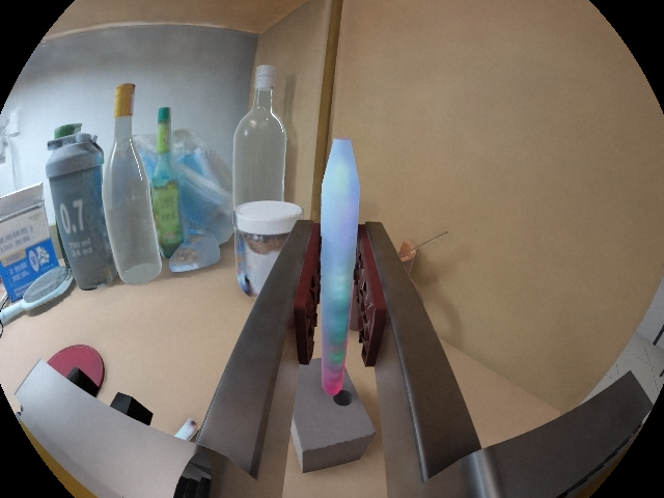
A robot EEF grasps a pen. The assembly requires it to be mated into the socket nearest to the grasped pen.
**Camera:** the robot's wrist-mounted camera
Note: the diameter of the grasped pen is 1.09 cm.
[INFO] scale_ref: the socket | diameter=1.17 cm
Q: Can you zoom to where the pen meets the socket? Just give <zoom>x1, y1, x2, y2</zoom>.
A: <zoom>270, 330, 380, 440</zoom>
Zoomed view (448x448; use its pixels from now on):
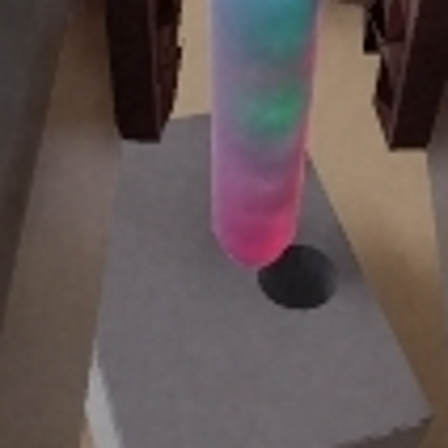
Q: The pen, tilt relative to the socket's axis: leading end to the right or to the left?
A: right
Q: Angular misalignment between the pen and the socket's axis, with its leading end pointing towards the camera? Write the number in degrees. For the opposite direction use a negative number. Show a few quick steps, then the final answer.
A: If it were straight, the pen would be seen about 34° from end-on
It's seen about 25° from end-on
Its top leans 34 - 25 = 9° nearer to the camera, so its leading end points further from the camera
So: -9
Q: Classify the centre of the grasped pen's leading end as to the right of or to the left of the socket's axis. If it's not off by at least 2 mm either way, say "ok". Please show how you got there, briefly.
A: Leading end at (254, 243), socket at (298, 276)
Gap along the axis ≈ 8.4 mm
Pushed straight in, it lands at (248, 273)
Its miss has a component of 49.2 px to the left
Scale that way ≈ 6.95 px/mm
Offset = 49.2 / 6.95 = 7.1 mm
So: left
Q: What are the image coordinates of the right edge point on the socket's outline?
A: (338, 283)
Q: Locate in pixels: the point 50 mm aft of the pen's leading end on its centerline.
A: (263, 34)
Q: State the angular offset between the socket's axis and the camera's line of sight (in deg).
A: 32°
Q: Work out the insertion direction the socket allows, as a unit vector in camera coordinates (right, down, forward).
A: [-0.09, 0.91, 0.40]
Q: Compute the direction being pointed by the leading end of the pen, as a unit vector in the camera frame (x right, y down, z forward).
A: [-0.02, 0.85, 0.53]
